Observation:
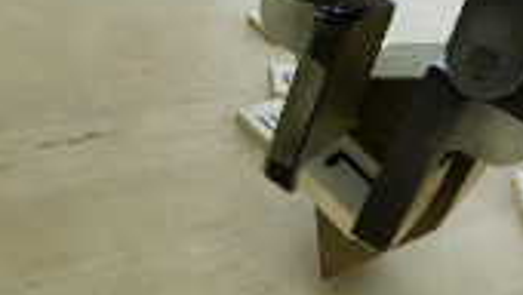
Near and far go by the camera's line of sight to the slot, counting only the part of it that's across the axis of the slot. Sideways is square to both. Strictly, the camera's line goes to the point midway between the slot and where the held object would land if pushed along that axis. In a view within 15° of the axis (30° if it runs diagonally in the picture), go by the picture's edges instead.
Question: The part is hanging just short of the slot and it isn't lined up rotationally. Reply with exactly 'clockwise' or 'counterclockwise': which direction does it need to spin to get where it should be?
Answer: counterclockwise
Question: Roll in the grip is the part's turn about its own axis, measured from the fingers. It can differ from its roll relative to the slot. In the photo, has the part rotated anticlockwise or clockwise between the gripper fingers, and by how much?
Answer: It has rotated 14.2° clockwise between the fingers.
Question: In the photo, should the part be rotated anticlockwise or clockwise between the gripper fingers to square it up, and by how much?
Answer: It should be rotated 14.2° anticlockwise between the fingers.
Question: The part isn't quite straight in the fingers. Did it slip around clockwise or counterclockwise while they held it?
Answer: It slipped around clockwise, 14.2 degrees.
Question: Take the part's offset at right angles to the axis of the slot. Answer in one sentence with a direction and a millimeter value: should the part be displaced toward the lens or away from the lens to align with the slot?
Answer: It should be displaced 4.4 mm toward the lens.
